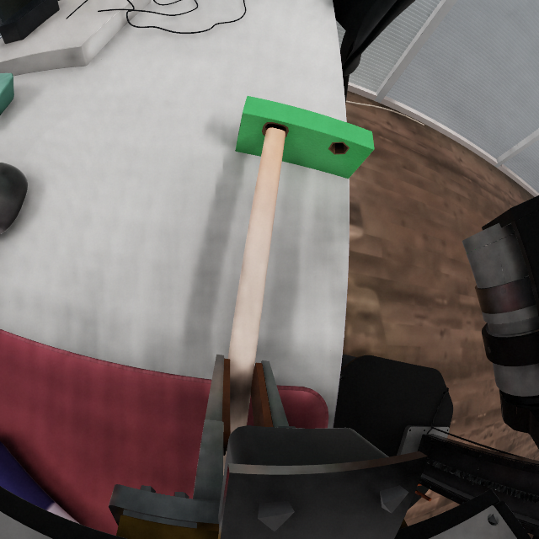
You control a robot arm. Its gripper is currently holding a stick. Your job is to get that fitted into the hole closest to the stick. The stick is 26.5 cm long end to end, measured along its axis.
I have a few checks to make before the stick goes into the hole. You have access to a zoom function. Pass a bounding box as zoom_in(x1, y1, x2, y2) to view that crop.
zoom_in(220, 90, 320, 190)
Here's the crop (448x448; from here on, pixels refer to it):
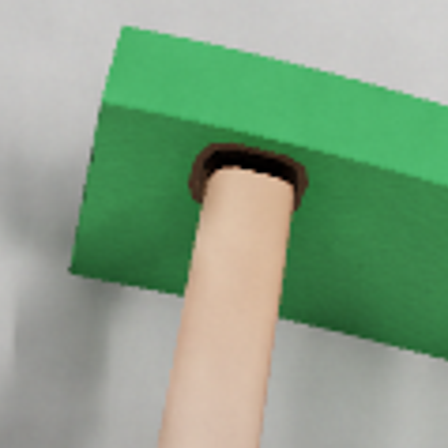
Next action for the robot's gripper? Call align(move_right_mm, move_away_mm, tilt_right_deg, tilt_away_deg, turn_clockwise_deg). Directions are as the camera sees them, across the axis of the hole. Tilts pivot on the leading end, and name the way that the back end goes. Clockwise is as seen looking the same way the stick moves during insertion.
align(-0.5, 2.8, 1, 1, 0)
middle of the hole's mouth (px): (247, 182)
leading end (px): (248, 197)
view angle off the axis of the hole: 46 degrees
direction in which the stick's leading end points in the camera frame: [0.12, -0.95, 0.29]
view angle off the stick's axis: 45 degrees
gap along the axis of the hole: 6 mm
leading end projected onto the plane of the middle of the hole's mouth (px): (252, 171)
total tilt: 2 degrees
